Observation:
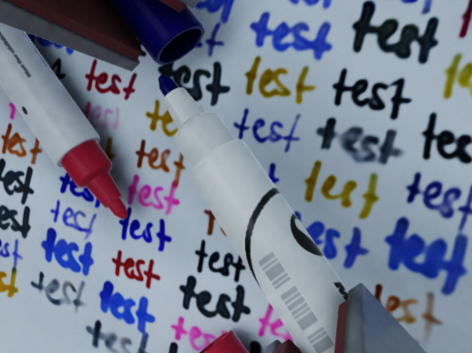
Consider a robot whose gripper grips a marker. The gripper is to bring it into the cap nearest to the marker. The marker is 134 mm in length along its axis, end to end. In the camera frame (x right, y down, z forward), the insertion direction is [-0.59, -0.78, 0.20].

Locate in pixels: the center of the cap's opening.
[180, 45]
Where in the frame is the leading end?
[160, 74]
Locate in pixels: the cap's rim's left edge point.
[160, 61]
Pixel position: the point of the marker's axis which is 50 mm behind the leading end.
[270, 238]
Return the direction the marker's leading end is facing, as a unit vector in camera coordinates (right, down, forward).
[-0.54, -0.78, 0.30]
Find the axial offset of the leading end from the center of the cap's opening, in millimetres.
6 mm
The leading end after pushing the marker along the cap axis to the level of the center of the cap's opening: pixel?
[147, 57]
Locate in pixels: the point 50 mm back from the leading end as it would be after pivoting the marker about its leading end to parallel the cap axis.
[278, 234]
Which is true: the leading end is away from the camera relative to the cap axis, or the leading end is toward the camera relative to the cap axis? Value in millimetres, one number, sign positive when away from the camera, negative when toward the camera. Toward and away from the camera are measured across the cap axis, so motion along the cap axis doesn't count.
-7
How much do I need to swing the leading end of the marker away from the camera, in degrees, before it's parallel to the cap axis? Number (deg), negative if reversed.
-5.9
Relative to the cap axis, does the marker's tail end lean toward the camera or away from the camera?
Toward
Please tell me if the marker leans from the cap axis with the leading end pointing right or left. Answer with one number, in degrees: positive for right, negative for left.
+2.3
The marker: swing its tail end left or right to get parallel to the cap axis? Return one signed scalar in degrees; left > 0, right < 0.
-2.3
